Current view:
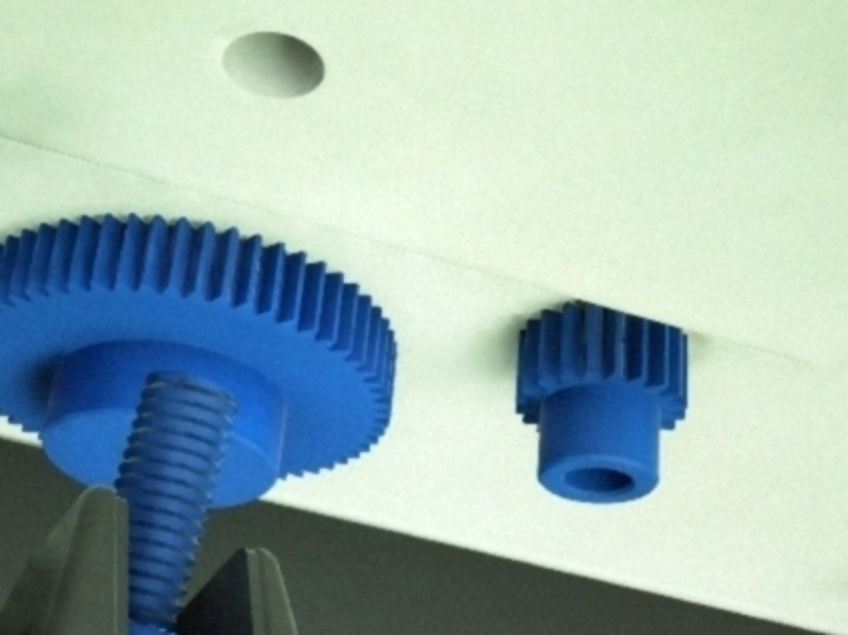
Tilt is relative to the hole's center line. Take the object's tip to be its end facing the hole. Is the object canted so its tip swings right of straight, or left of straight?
Right
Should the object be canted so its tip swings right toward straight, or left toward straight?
Left
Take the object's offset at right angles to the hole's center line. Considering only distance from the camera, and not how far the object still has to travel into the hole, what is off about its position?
It is too far from the camera
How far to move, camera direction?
2.8 mm toward the camera.
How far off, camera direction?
2.8 mm too far from the camera.
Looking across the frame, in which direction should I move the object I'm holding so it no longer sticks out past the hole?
To the right.
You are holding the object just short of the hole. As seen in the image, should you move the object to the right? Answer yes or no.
Yes
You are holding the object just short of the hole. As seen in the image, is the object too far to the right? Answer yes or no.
No
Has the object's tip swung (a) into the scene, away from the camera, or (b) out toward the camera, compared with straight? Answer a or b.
b
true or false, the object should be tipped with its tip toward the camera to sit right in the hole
false
